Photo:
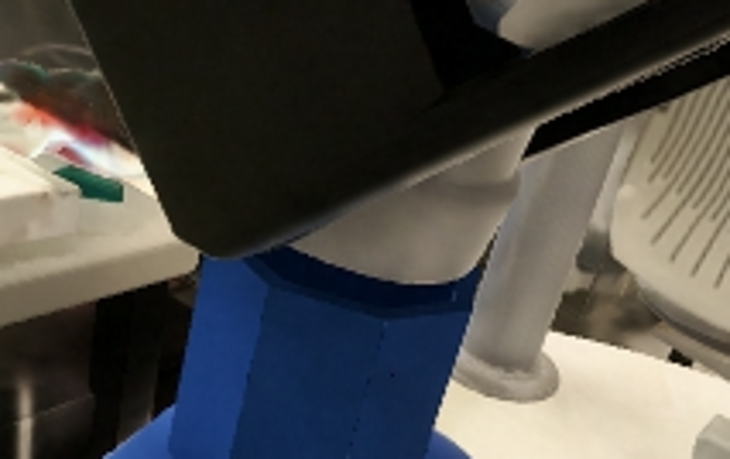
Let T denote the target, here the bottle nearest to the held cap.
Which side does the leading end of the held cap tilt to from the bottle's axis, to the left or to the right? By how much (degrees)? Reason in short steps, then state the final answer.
Leading end at (326, 179)
10 mm back along its center line: (385, 63)
If it were straight, that would be at (357, 49)
The difference has a component of 29.9 px to the right
At about 14.74 px/mm, that's 29.9 / 14.74 = 2.0 mm
Its upper end leans asin(2.0 / 10) = 12° that way, so its leading end points to the left
Final answer: 12 deg left
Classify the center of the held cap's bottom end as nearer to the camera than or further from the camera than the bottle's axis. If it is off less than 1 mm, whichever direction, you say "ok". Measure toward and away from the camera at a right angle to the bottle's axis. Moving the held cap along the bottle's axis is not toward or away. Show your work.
Leading end at (326, 179), bottle at (354, 251)
Gap along the axis ≈ 3.4 mm
Pushed straight on, it lands at (315, 221)
Its miss has a component of 18.9 px further from the camera
Scale that way ≈ 5.21 px/mm
Offset = 18.9 / 5.21 = 3.6 mm
Final answer: Further
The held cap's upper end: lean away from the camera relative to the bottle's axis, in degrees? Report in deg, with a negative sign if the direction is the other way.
-3
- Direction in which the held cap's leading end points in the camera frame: [-0.52, 0.75, 0.41]
